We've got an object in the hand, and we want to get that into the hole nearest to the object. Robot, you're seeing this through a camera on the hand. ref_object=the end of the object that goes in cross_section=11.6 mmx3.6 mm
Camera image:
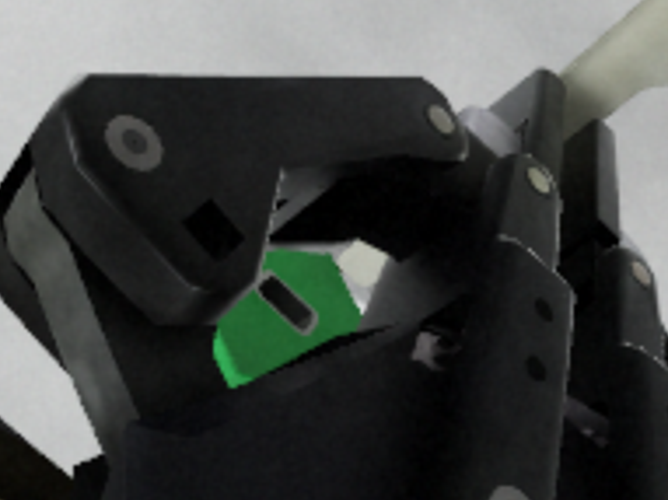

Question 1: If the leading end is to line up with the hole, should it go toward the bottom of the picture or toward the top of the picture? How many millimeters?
3.9 mm up
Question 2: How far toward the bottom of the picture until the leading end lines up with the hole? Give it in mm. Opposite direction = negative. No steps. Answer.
-3.9
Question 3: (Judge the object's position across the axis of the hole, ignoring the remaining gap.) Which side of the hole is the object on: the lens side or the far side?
the far side
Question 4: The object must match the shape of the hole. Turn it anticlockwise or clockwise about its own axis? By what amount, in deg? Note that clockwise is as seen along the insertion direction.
2 degrees clockwise
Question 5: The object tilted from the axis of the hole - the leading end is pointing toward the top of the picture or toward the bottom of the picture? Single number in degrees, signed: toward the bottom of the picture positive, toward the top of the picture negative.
-1
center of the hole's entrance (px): [286, 302]
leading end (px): [350, 273]
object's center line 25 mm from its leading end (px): [419, 223]
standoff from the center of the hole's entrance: 18.2 mm
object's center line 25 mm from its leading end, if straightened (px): [417, 221]
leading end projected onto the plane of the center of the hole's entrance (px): [307, 306]
